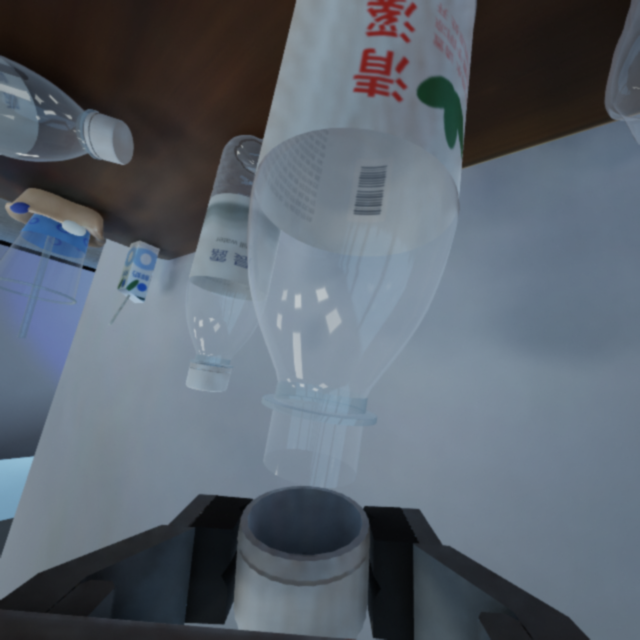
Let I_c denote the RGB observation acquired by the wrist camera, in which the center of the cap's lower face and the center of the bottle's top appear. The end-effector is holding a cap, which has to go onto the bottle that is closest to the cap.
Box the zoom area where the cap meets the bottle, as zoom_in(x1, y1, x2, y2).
zoom_in(180, 360, 460, 640)
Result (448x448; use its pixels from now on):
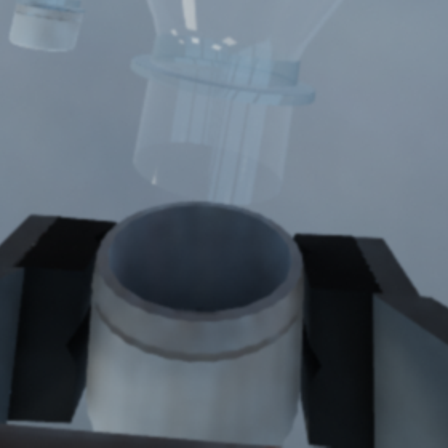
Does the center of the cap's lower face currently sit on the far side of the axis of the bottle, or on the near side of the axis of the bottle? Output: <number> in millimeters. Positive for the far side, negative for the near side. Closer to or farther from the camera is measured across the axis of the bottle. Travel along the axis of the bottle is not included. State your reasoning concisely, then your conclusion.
Leading end at (200, 247), bottle at (221, 83)
Gap along the axis ≈ 23.0 mm
Pushed straight on, it lands at (225, 92)
Its miss has a component of 7.9 px to the near side
Scale that way ≈ 1.01 px/mm
Offset = 7.9 / 1.01 = 7.8 mm
Answer: -7.8
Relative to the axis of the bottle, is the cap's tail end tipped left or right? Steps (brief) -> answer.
Leading end at (200, 247)
10 mm back along its center line: (196, 321)
If it were straight, that would be at (189, 321)
The difference has a component of 7.8 px right
At about 6.73 px/mm, that's 7.8 / 6.73 = 1.2 mm
Its tail end leans asin(1.2 / 10) = 7° that way, so its leading end points left
Answer: Right
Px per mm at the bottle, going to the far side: 0.9
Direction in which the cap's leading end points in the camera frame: [0.05, -0.99, 0.16]
